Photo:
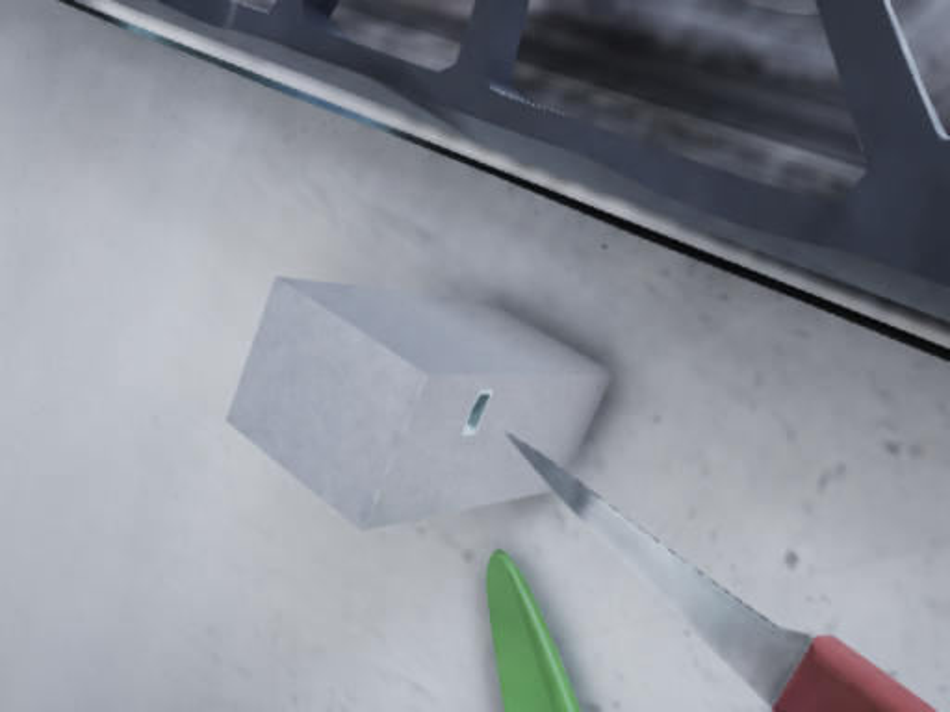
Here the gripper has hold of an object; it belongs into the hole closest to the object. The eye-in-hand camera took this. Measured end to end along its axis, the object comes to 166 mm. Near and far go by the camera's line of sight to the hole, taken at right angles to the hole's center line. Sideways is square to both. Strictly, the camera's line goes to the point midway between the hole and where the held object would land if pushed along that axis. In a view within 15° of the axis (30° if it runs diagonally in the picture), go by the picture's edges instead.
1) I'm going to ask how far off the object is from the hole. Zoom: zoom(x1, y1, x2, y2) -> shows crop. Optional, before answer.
zoom(410, 350, 600, 540)
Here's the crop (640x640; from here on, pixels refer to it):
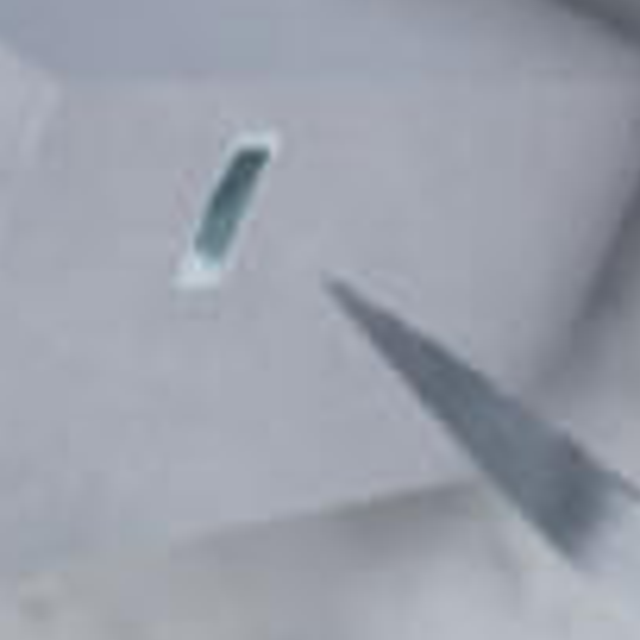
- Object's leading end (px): (317, 272)
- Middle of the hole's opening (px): (224, 211)
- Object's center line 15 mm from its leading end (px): (452, 390)
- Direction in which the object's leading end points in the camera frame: [-0.49, -0.39, 0.78]
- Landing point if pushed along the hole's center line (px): (226, 213)
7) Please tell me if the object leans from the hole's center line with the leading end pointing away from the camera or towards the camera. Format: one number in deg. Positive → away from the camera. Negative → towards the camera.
20
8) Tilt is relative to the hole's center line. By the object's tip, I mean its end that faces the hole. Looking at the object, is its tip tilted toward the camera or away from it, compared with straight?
away
